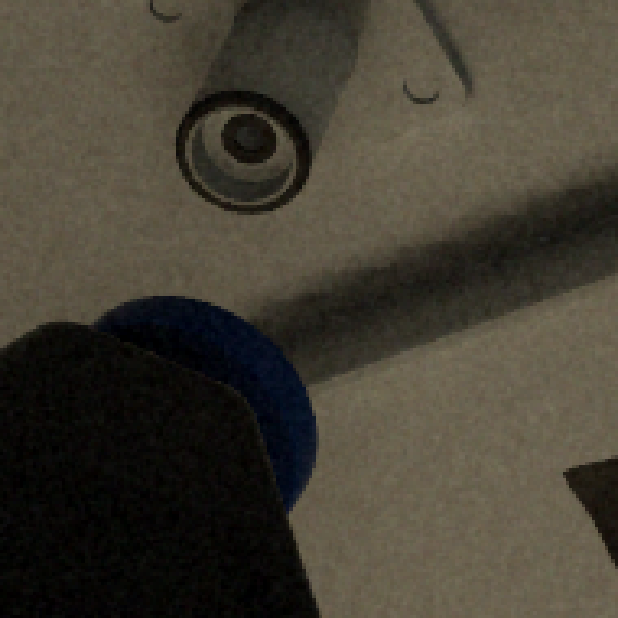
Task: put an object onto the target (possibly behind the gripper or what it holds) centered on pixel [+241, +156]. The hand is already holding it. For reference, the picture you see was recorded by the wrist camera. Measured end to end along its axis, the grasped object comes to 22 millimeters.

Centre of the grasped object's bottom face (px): [191, 415]
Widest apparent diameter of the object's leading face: 271 px
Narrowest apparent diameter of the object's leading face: 220 px
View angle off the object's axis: 35.6 deg
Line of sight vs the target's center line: 31.7 deg
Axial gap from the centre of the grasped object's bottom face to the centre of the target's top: 21.9 mm
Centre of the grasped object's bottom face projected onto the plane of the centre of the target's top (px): [277, 213]
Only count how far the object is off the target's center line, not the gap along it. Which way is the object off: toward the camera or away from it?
Away from the camera, 2.7 mm.
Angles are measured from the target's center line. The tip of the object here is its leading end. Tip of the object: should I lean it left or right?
Left.
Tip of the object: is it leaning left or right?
Right.
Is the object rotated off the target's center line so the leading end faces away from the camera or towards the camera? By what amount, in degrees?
3.2 deg away
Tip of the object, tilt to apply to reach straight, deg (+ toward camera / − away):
3.2°
